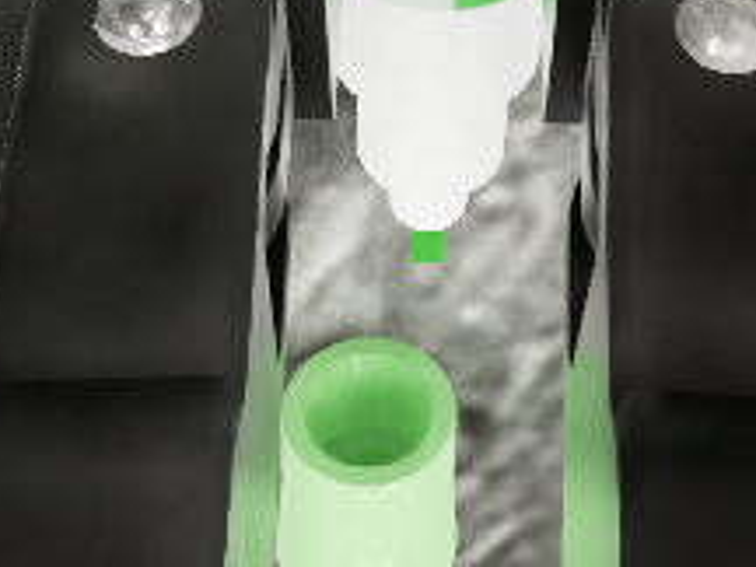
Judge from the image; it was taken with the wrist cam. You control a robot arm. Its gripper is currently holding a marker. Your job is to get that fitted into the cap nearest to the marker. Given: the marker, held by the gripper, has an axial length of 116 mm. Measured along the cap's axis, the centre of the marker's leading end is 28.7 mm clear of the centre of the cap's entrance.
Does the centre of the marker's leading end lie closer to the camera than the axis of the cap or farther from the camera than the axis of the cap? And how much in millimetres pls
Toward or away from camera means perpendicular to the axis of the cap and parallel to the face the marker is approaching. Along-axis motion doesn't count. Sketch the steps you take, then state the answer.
Leading end at (426, 250), cap at (369, 408)
Gap along the axis ≈ 28.7 mm
Pushed straight in, it lands at (418, 453)
Its miss has a component of 44.3 px closer to the camera
Scale that way ≈ 9.09 px/mm
Offset = 44.3 / 9.09 = 4.9 mm
So: 4.9 mm closer
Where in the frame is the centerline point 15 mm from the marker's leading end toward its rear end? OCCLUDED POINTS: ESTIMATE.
(431, 127)
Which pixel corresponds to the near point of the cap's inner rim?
(366, 467)
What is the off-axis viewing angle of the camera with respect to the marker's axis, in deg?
40
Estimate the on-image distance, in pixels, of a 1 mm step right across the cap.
10.2
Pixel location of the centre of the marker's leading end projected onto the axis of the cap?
(372, 206)
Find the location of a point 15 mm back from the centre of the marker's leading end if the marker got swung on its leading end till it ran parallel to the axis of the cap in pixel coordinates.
(431, 127)
